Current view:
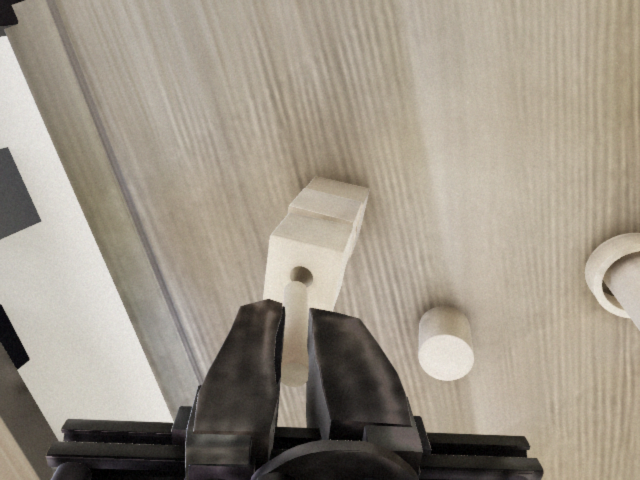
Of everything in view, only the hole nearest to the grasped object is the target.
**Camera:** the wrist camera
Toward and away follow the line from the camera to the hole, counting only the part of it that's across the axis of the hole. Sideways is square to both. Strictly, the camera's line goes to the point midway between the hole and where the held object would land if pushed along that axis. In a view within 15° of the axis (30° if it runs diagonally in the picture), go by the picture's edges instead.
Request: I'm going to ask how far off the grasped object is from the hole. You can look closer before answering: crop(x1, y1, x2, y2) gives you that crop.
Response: crop(230, 240, 340, 350)
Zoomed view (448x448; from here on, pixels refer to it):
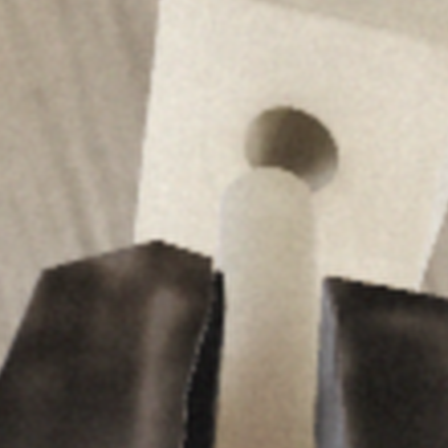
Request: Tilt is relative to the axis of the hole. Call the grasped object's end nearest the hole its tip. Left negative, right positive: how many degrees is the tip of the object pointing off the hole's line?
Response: -13°
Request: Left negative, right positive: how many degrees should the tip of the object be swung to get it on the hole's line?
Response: 13°
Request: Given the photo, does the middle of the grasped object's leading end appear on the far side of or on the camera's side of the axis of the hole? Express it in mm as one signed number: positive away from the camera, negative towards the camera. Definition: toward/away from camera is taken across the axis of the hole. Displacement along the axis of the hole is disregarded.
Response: -0.5
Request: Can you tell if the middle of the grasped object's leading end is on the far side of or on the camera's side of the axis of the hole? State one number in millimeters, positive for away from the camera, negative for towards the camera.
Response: -0.5
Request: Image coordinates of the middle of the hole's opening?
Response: (290, 151)
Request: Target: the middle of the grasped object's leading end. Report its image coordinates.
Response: (267, 207)
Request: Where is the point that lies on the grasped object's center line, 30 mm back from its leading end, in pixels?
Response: (263, 405)
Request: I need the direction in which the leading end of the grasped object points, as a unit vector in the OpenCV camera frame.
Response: [-0.04, -0.40, 0.92]
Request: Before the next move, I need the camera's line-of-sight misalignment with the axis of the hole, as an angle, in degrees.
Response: 31°
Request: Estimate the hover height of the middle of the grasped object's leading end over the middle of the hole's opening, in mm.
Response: 11.2 mm
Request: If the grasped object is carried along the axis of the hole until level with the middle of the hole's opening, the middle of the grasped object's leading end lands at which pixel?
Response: (297, 150)
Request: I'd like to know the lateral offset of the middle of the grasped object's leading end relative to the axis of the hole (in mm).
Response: 0.7 mm
